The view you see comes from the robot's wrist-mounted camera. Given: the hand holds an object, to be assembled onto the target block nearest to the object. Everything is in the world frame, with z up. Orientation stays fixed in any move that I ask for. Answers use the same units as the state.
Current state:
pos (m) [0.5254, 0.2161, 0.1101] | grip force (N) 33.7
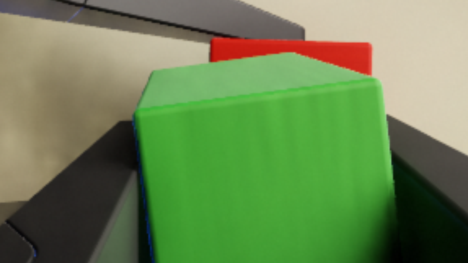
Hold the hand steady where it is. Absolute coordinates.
[0.5254, 0.2161, 0.1101]
